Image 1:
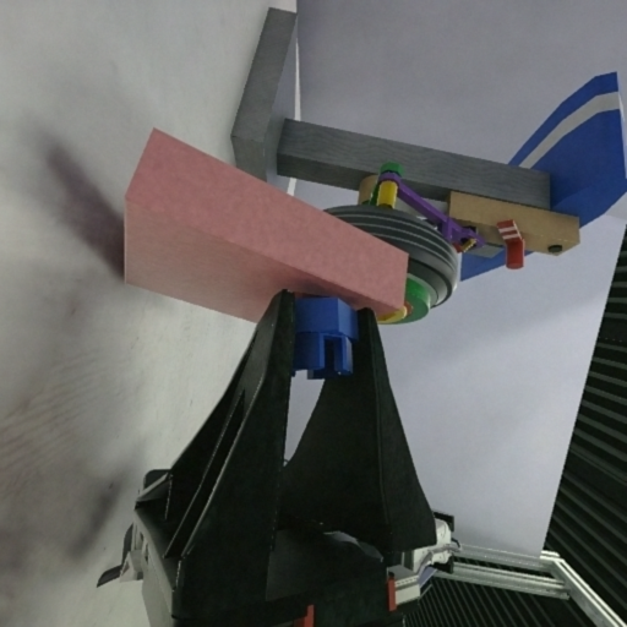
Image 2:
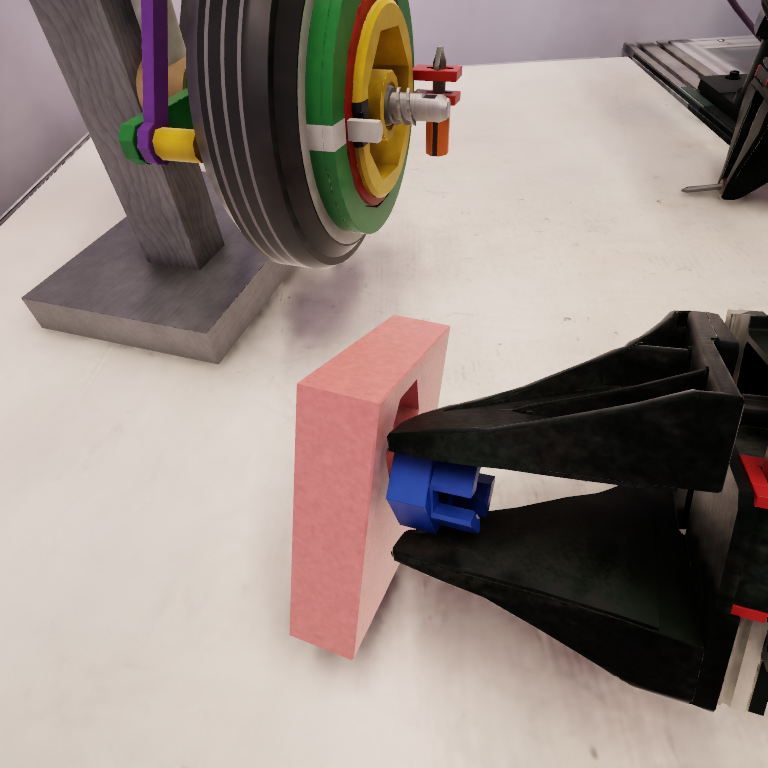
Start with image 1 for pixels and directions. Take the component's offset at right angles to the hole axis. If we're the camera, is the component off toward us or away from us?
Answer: toward us

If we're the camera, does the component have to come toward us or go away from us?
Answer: away from us

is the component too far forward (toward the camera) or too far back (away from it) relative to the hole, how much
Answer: too far forward, 13.6 mm

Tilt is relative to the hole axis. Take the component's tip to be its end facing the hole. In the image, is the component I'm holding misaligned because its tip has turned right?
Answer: No

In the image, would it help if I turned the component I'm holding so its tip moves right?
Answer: Yes

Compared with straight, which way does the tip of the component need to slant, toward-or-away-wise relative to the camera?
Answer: Toward the camera

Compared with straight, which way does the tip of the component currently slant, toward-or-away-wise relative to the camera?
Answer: Away from the camera
